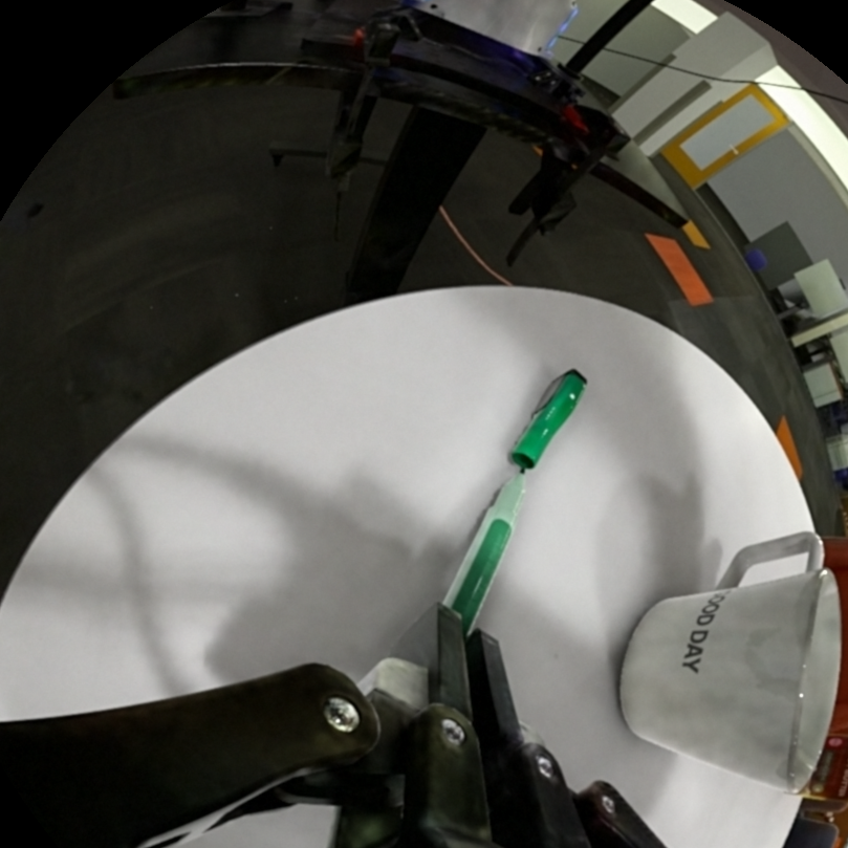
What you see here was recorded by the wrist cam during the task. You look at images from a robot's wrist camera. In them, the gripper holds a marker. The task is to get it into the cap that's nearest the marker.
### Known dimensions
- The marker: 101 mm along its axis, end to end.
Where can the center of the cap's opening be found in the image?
(523, 460)
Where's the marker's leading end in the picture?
(524, 467)
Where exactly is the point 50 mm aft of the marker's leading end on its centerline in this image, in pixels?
(475, 577)
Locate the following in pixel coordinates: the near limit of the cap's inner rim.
(526, 455)
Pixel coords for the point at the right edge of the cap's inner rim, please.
(533, 466)
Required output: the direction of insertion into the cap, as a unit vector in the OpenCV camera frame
[0.49, -0.78, 0.40]
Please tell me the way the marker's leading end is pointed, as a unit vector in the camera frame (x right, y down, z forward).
[0.37, -0.70, 0.61]
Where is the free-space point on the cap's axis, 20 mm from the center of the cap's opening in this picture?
(498, 503)
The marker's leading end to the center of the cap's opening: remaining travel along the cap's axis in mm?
0.9 mm
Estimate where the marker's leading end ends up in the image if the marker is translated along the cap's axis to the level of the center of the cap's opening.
(525, 465)
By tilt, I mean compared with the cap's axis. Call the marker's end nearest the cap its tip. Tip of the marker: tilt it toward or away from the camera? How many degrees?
Toward, 14°
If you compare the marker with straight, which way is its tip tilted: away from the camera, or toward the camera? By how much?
Away from the camera, 14 degrees
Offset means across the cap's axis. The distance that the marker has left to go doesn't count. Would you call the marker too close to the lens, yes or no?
No
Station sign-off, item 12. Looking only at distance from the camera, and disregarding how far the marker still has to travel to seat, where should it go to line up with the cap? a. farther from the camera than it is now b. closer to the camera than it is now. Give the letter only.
b
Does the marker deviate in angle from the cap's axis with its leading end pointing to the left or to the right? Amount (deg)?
left, 5°
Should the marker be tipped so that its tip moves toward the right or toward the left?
Its tip should move toward the right.
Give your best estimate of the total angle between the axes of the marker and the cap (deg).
15°
